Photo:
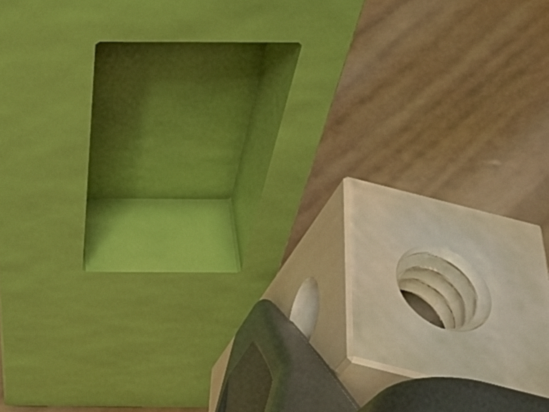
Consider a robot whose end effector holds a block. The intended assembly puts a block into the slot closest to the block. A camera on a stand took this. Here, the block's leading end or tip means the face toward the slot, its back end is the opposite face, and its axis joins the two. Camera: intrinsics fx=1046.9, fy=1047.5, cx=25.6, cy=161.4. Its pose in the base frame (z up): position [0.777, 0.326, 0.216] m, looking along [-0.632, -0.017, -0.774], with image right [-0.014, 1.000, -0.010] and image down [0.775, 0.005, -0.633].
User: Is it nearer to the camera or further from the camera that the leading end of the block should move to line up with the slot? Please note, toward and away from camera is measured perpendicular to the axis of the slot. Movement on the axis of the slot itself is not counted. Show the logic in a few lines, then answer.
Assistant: Leading end at (354, 305), slot at (177, 172)
Gap along the axis ≈ 22.1 mm
Pushed straight in, it lands at (331, 198)
Its miss has a component of 47.7 px further from the camera
Scale that way ≈ 3.44 px/mm
Offset = 47.7 / 3.44 = 13.9 mm
So: Nearer
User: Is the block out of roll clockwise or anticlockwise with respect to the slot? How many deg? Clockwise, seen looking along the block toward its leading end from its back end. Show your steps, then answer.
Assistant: Across its leading end, its midline runs from (268, 283) to (439, 326)
Matched to the slot, that would run from (264, 292) to (446, 318)
So it's rolled about 11° clockwise
So: 11° clockwise
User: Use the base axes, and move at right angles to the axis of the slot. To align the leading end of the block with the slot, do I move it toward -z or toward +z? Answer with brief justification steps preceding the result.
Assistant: Move to the right ≈ -25.4 mm, along [0.00, 0.97, 0.25]
Move further from the camera ≈ -13.9 mm, along [0.00, 0.25, -0.97]
z: -25.4 × 0.25 + -13.9 × -0.97 = 7.1 mm
So: +z
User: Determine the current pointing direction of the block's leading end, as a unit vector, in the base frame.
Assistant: [-0.99, 0.16, -0.01]
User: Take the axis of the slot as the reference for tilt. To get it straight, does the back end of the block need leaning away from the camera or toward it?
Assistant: Away from the camera
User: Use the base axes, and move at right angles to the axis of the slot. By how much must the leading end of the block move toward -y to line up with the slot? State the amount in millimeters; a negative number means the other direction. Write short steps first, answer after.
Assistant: Move to the right ≈ -25.4 mm, along [0.00, 0.97, 0.25]
Move further from the camera ≈ -13.9 mm, along [0.00, 0.25, -0.97]
y: -25.4 × 0.97 + -13.9 × 0.25 = -28.1 mm
So: 28.1
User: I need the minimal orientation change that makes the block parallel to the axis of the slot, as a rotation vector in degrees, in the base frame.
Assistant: [0, 0, 9]
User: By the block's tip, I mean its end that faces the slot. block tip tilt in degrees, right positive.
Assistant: 9
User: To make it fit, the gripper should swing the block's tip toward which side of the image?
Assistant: Left
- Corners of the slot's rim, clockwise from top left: (95, 41), (302, 42), (240, 272), (82, 271)
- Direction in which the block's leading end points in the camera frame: [0.17, -0.76, 0.63]
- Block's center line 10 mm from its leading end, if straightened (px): (366, 359)
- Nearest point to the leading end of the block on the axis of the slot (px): (188, 280)
